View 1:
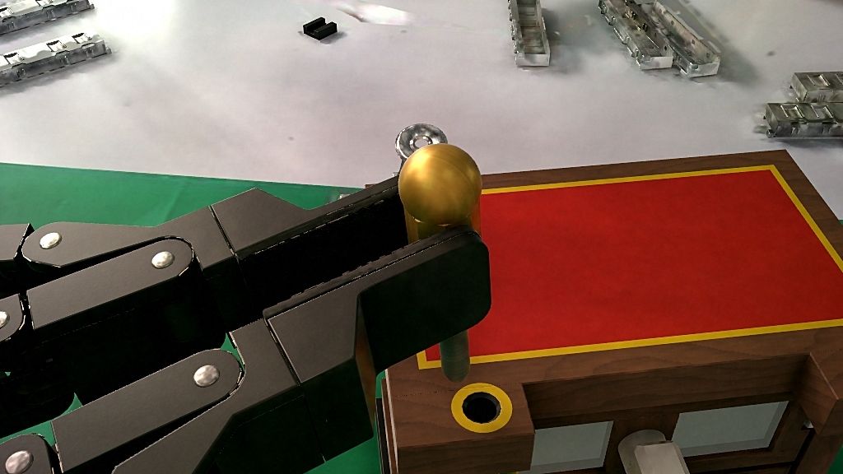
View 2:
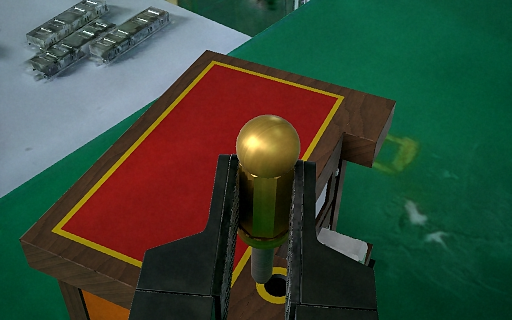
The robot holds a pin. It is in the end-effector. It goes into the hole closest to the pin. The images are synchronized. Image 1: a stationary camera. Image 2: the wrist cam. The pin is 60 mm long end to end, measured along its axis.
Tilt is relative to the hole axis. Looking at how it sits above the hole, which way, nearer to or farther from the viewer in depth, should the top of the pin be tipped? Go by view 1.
Away from the viewer
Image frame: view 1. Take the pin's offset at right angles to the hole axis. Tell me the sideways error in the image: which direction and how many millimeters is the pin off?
Left, 5.6 mm
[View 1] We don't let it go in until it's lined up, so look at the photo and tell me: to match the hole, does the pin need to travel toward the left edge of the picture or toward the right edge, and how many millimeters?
Toward the right edge, 5.6 mm
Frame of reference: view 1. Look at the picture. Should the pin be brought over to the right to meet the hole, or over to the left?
right
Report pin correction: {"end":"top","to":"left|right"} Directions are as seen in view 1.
{"end":"top","to":"right"}
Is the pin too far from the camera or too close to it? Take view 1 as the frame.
Too far from the camera, by 2.3 mm.
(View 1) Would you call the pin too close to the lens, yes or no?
No
